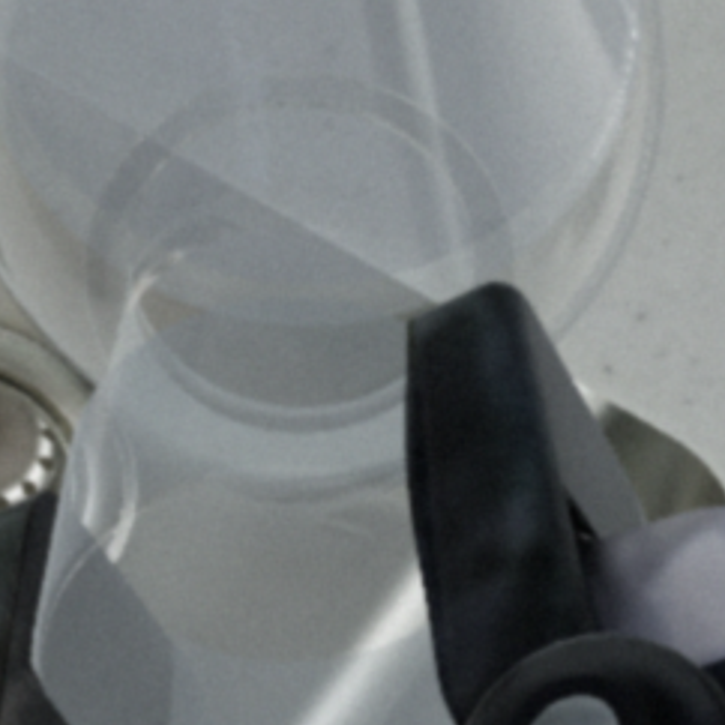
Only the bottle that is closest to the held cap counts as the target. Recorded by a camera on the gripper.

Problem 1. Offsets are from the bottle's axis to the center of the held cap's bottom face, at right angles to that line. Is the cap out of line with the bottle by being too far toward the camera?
No
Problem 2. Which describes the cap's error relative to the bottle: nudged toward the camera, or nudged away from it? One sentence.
It's nudged away from the camera.
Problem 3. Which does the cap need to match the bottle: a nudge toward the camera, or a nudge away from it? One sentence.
It needs a nudge toward the camera.
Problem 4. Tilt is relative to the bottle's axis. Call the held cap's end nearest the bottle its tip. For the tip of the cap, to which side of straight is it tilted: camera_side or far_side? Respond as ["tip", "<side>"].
["tip", "camera_side"]
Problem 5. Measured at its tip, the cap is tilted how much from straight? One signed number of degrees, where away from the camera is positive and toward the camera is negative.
-6°
